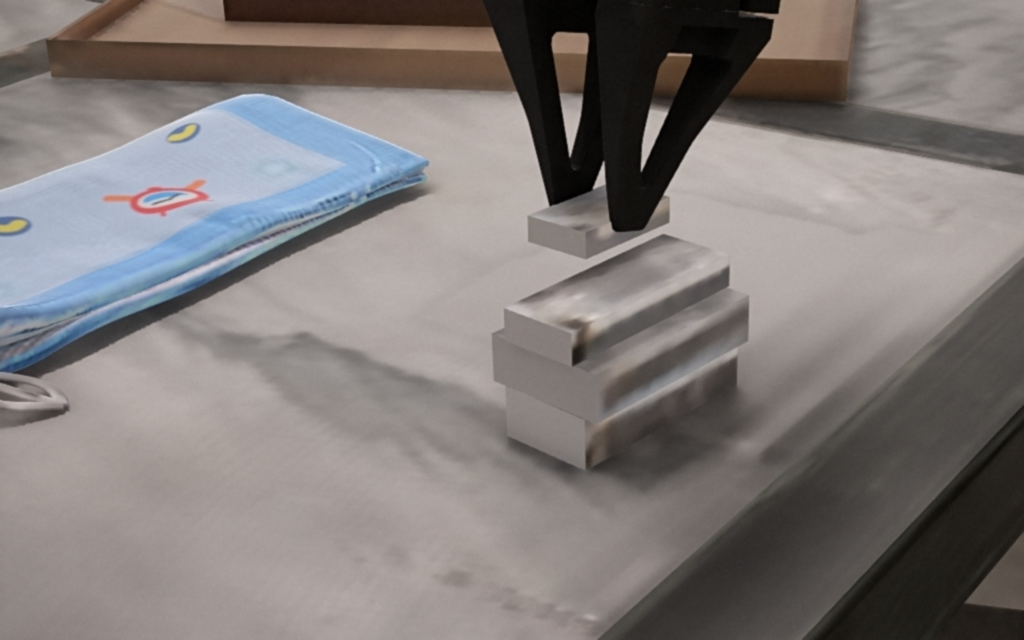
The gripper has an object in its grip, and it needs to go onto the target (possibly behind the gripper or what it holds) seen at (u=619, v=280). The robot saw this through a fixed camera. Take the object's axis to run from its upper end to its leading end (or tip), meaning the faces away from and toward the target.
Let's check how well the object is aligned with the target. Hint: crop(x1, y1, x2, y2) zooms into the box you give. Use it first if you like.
crop(290, 0, 830, 540)
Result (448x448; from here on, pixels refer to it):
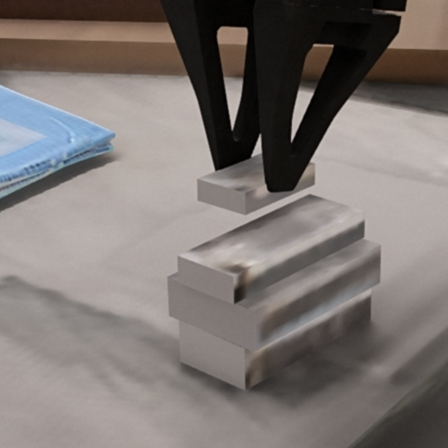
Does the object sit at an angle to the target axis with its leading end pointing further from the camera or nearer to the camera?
Nearer
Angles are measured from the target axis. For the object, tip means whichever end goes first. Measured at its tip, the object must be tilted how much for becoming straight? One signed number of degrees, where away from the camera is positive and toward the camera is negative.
+2°
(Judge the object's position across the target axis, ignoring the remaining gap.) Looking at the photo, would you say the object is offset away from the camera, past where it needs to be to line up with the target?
Yes
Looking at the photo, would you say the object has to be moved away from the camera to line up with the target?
No
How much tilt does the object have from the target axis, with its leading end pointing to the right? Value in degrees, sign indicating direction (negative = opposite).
-1
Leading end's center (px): (256, 192)
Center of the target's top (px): (273, 232)
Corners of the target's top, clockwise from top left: (176, 255), (309, 193), (365, 211), (233, 276)
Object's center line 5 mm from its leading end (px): (256, 180)
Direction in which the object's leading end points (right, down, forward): [0.03, 0.92, 0.40]
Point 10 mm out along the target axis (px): (273, 209)
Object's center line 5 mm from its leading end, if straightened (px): (256, 180)
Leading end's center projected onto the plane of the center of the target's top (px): (257, 221)
